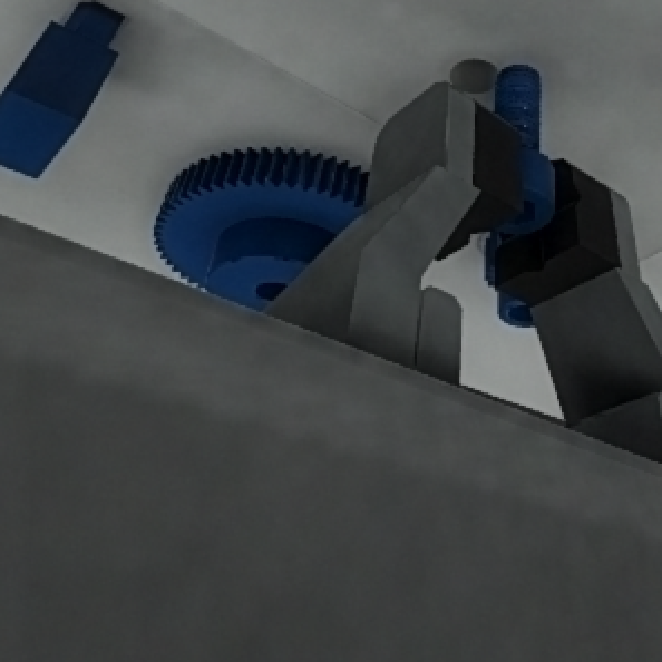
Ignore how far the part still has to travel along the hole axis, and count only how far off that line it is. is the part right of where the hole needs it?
yes
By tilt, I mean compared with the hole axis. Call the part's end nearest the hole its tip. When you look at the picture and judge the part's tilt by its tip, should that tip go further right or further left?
The tip should go further left.
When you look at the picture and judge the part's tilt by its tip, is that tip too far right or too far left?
The tip is too far right.
